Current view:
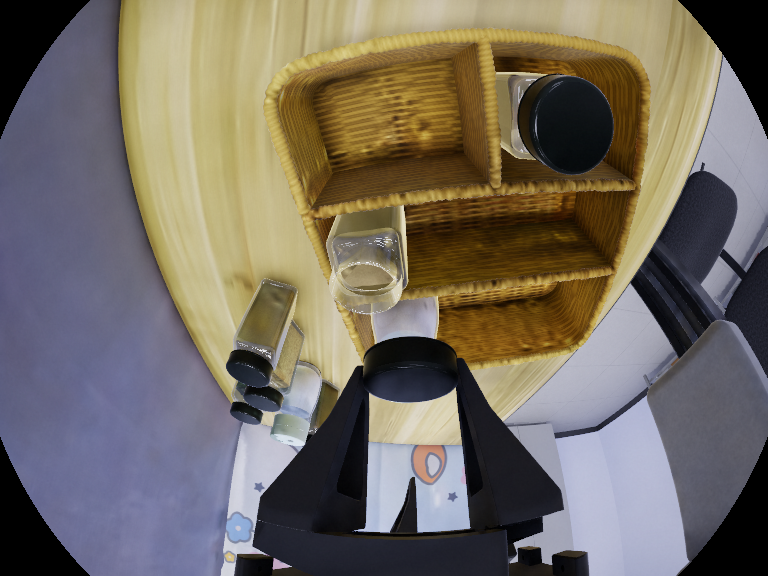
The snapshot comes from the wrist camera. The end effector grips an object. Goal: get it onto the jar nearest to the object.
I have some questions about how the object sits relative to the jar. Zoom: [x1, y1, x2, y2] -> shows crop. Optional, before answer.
[240, 170, 480, 410]
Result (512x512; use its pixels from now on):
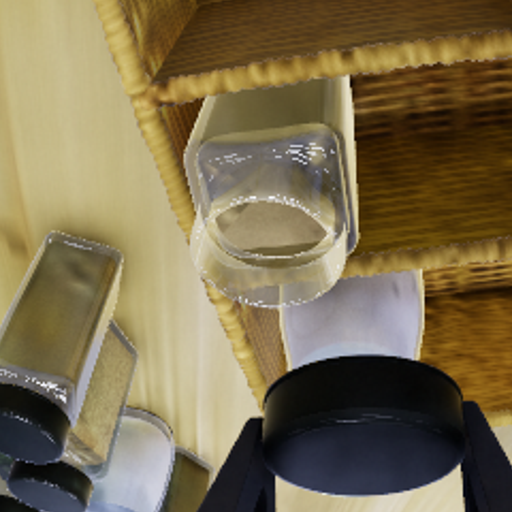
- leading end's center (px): [363, 407]
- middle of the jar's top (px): [266, 256]
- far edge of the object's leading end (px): [354, 448]
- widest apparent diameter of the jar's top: 158 px
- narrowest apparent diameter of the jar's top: 117 px
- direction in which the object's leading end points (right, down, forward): [0.03, -0.73, 0.68]
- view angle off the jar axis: 42°
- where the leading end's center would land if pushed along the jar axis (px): [360, 301]
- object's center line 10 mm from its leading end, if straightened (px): [364, 447]

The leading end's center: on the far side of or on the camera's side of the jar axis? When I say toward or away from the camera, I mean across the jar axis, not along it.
far side

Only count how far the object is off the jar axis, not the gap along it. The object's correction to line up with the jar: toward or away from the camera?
Toward

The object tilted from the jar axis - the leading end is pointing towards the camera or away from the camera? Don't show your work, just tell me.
towards

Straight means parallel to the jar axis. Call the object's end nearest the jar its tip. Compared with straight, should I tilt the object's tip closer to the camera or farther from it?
Farther from the camera.

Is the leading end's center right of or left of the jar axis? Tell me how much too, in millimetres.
right, 23.3 mm

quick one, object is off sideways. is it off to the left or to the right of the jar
to the right
